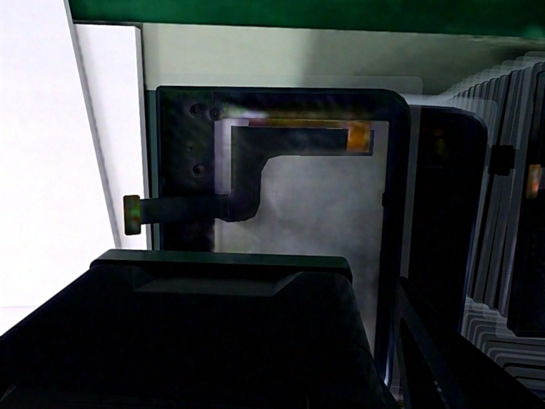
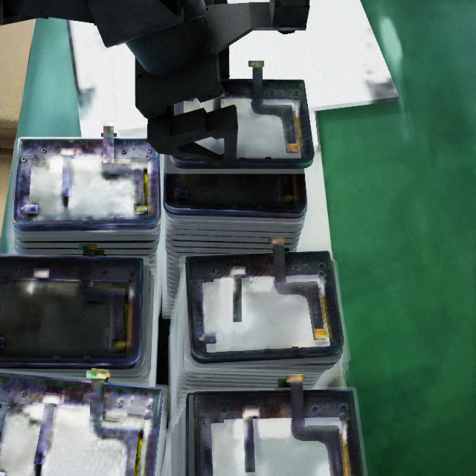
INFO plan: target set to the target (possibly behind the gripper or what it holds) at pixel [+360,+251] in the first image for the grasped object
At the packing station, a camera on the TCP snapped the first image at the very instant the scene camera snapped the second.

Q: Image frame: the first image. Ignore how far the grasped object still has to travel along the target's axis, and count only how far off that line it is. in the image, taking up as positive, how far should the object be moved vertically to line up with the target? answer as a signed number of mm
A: -5.1 mm

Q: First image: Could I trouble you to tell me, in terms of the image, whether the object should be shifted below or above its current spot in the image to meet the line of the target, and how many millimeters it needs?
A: Below, 5.1 mm

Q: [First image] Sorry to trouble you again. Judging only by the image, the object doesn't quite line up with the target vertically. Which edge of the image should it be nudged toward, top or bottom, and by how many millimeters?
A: Bottom, 5.1 mm

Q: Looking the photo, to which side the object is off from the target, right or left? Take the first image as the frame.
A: Left

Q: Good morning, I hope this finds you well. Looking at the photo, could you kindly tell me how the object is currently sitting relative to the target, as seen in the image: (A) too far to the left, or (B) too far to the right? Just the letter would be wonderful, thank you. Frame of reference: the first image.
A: A

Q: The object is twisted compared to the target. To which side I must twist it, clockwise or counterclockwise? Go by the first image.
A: Clockwise

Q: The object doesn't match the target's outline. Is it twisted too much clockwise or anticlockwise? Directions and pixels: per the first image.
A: anticlockwise
